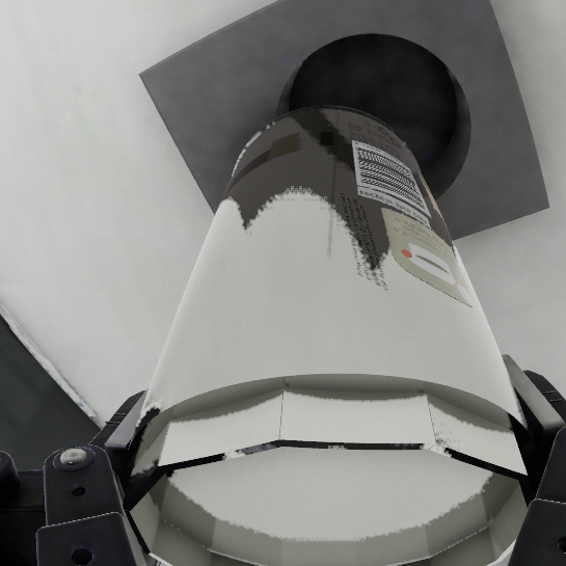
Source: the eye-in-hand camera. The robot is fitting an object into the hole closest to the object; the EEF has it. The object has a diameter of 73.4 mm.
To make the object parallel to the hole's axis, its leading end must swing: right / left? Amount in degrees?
Right, 6°
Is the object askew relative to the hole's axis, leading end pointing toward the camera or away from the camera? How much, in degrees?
Toward, 1°
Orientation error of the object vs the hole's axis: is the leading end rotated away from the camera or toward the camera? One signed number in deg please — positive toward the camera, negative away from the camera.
1
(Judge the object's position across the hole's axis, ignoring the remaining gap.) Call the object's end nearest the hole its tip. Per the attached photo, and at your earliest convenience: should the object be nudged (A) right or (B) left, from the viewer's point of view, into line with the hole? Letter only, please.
A
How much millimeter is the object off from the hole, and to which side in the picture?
13.7 mm to the left
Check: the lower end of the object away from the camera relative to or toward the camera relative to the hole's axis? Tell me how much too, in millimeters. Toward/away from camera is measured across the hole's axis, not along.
Away, 26.0 mm
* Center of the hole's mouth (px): (372,132)
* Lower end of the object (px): (326,200)
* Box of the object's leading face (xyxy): [231, 105, 423, 279]
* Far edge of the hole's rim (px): (359,220)
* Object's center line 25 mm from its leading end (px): (327,232)
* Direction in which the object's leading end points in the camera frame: [0.01, -0.50, 0.87]
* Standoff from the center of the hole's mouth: 8.9 mm
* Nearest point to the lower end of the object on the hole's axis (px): (372,139)
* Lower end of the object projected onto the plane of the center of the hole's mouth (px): (328,190)
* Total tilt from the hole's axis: 6°
